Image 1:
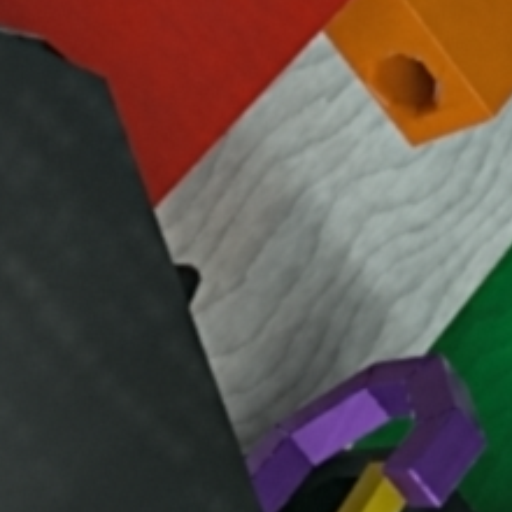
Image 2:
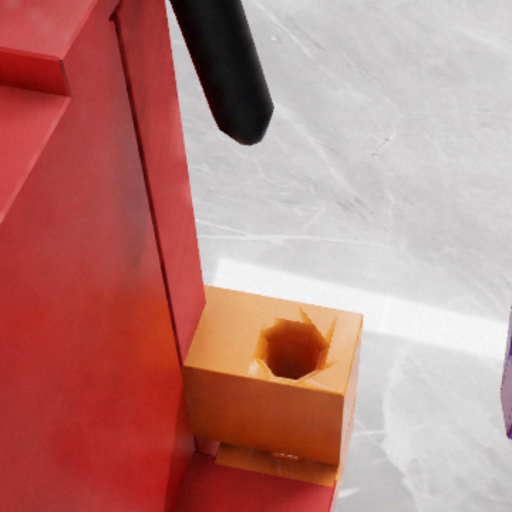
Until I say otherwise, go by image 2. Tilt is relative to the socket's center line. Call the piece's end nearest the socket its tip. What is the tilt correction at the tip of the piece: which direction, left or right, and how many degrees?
Left, 13°
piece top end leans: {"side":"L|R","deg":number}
{"side":"L","deg":13}
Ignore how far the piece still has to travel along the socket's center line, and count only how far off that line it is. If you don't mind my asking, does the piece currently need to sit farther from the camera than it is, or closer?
closer
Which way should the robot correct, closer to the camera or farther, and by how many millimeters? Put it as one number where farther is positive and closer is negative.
-1.0 mm
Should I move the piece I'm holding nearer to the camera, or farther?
I should move it nearer.
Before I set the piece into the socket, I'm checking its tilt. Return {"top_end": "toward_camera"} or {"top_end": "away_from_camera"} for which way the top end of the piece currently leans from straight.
{"top_end": "away_from_camera"}
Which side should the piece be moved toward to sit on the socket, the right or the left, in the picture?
right
